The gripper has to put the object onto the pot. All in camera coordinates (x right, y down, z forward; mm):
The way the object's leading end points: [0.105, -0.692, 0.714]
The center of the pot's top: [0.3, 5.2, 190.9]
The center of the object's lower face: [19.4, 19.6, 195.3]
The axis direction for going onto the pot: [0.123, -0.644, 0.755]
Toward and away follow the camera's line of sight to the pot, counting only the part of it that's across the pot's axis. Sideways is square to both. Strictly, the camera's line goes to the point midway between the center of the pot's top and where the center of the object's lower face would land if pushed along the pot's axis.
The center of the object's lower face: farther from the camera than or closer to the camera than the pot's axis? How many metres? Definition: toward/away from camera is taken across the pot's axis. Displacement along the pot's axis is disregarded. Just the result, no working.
farther, 0.013 m

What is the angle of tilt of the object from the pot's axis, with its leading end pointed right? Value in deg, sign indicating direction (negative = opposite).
-1

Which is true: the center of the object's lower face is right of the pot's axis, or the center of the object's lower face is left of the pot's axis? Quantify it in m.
right, 0.020 m

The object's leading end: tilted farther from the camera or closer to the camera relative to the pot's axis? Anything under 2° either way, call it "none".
closer
